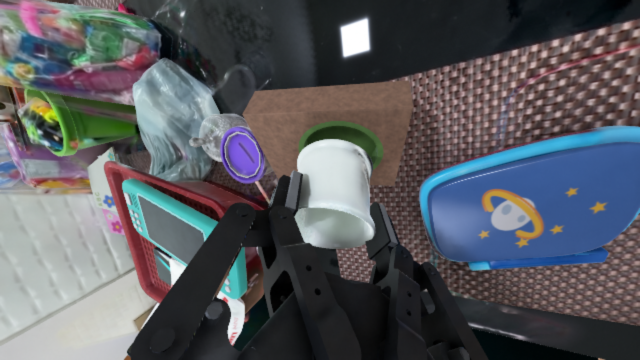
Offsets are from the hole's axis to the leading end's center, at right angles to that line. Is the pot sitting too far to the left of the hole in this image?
Yes

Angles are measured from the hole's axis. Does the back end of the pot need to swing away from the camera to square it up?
Yes

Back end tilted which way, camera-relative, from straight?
Toward the camera.

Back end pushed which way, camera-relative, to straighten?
Away from the camera.
